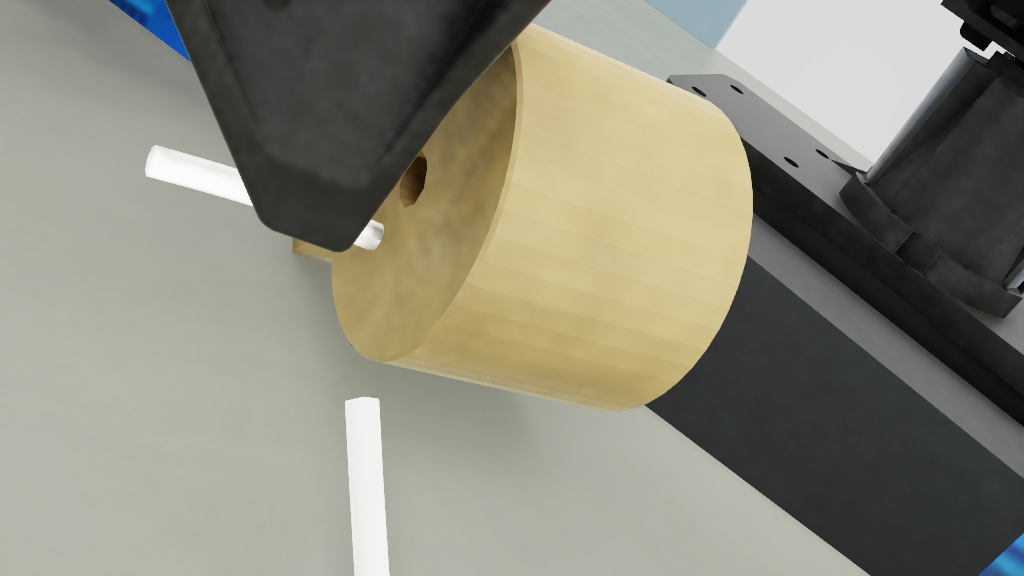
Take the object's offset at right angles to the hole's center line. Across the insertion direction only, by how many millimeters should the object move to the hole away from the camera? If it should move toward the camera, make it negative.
+5.3 mm

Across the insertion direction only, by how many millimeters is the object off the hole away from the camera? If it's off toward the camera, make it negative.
-5.3 mm

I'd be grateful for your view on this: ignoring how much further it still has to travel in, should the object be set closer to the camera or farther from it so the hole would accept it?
farther

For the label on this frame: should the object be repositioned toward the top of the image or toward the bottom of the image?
Top

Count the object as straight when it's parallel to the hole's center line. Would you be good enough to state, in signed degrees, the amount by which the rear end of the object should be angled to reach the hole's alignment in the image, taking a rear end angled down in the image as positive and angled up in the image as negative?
+3°
